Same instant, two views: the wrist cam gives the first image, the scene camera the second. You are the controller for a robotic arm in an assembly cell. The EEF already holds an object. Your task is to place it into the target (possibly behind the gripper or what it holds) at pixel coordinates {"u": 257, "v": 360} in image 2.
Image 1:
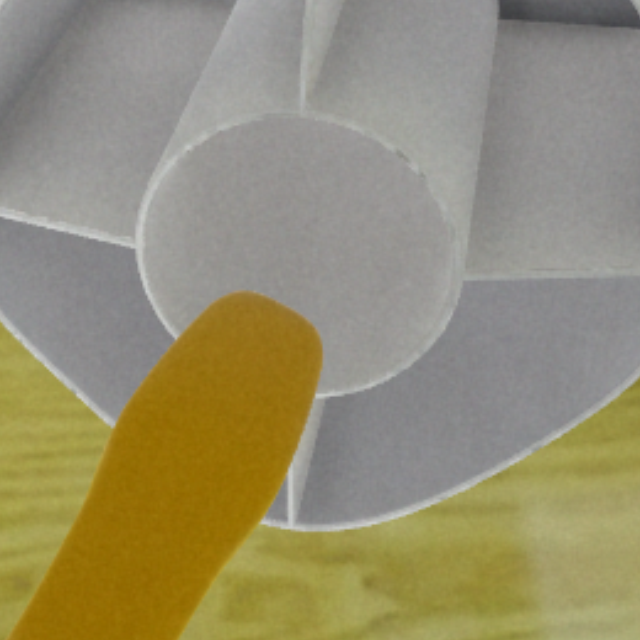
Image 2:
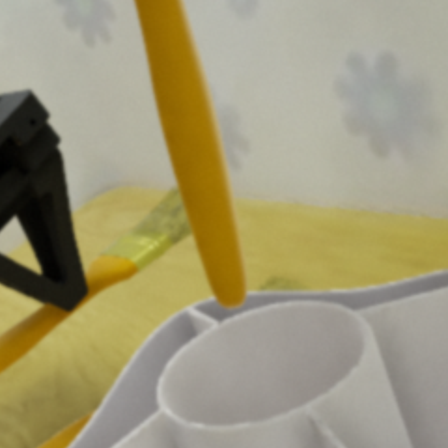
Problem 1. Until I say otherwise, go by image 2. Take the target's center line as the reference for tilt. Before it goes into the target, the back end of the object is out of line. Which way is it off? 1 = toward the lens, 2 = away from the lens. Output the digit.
2
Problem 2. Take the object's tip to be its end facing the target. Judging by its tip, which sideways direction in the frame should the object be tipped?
Right
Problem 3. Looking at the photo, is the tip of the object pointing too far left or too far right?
It's pointing too far left.
